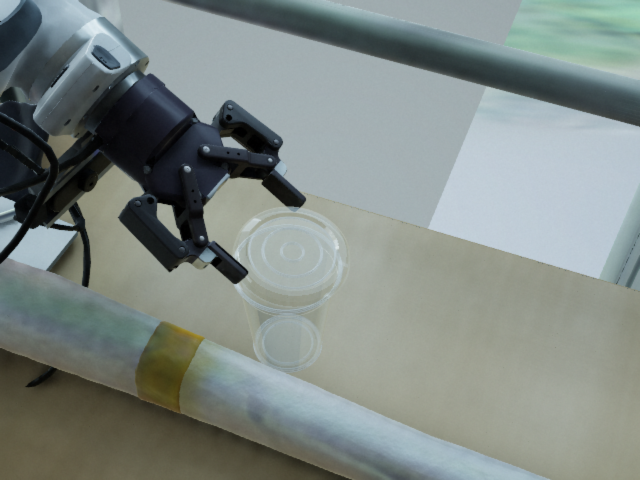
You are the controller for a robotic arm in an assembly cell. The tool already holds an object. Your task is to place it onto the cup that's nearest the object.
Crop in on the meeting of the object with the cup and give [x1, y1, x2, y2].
[140, 130, 380, 370]
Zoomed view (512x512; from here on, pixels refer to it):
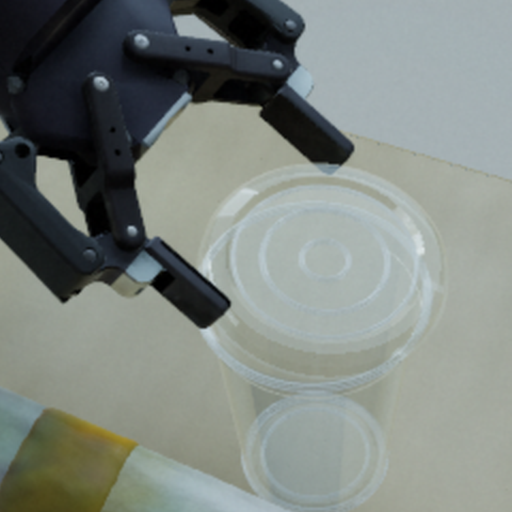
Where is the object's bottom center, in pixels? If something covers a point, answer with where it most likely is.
x=323, y=272
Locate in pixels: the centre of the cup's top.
x=312, y=290
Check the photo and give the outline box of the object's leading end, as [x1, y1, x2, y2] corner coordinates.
[197, 172, 448, 379]
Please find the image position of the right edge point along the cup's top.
x=432, y=288
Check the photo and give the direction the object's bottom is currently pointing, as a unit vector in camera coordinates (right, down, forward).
[-0.11, 0.58, 0.80]
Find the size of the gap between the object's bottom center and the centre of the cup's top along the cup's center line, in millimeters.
13.7 mm
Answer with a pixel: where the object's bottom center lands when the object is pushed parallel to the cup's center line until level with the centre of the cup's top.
x=323, y=293
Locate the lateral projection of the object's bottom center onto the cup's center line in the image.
x=312, y=268
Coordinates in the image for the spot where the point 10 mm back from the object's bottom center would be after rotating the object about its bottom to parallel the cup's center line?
x=323, y=256
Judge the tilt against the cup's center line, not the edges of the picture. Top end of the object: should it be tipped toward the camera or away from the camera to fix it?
away
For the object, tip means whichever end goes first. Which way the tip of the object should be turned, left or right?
It should be turned to the right.
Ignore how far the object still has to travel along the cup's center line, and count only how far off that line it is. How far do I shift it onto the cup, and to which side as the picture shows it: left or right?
4.2 mm to the left
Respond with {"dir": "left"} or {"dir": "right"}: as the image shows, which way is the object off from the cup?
{"dir": "right"}
